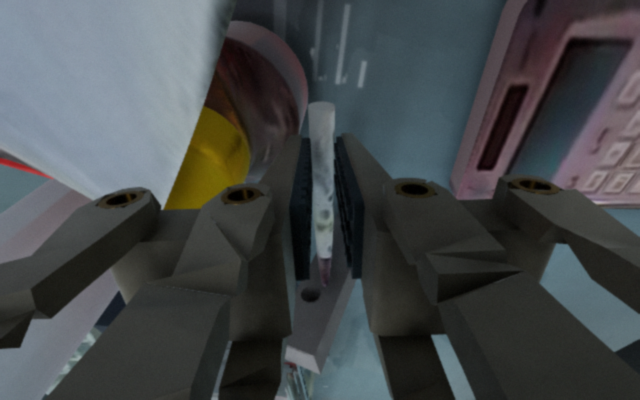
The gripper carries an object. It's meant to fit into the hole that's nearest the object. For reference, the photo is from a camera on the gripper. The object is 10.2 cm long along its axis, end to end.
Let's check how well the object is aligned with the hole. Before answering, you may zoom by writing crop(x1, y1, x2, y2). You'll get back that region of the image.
crop(260, 250, 360, 350)
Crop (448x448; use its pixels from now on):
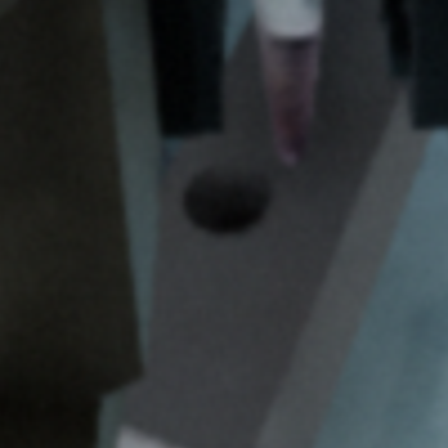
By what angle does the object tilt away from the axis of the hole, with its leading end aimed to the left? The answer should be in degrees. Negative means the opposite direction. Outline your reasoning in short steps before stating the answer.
Leading end at (291, 152)
20 mm back along its center line: (289, 51)
If it were straight, that would be at (269, 51)
The difference has a component of 19.2 px to the right
At about 8.63 px/mm, that's 19.2 / 8.63 = 2.2 mm
Its back end leans asin(2.2 / 20) = 6° that way, so its leading end points to the left
Answer: 6
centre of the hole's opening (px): (227, 196)
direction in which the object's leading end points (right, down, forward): [0.02, 0.78, 0.63]
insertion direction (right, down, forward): [0.14, 0.77, 0.62]
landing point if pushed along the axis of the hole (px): (295, 168)
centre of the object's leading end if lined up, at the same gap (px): (222, 180)
